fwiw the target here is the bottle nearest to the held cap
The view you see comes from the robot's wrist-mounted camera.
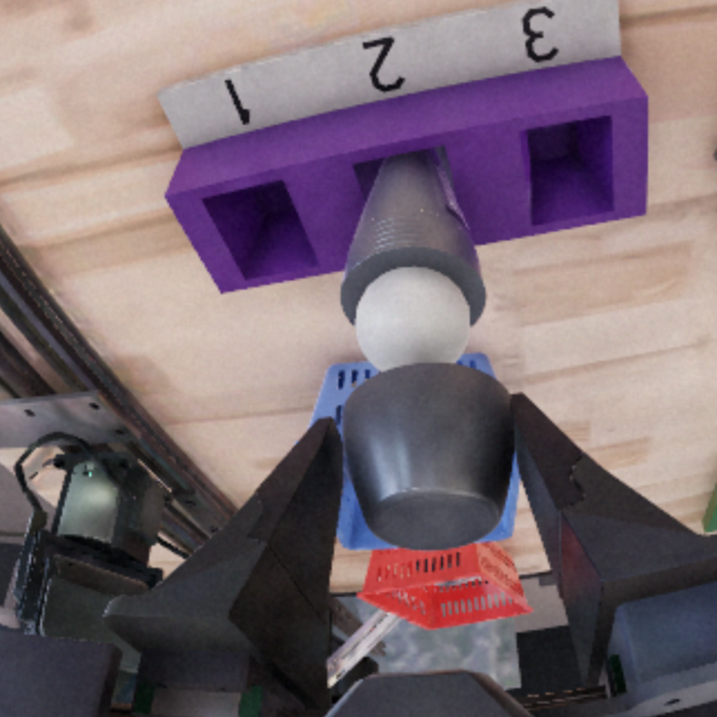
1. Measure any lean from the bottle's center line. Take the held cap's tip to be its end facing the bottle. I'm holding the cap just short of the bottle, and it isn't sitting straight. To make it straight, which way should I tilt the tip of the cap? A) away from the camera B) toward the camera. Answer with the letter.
B
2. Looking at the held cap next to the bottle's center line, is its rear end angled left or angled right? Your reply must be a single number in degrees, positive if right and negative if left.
0
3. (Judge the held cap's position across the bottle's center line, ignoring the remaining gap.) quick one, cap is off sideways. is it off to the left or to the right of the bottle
to the right
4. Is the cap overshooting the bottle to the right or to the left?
right
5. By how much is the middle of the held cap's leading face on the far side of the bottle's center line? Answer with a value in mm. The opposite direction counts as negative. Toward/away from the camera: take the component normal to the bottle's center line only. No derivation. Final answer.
0.0
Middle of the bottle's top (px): x=414, y=369
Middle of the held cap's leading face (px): x=428, y=419
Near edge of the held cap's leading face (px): x=426, y=361
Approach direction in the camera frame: [-0.03, -0.69, 0.72]
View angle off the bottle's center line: 53°
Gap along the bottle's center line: 16.7 mm
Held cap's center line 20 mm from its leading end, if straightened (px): x=432, y=487
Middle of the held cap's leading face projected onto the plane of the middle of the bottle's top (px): x=425, y=368
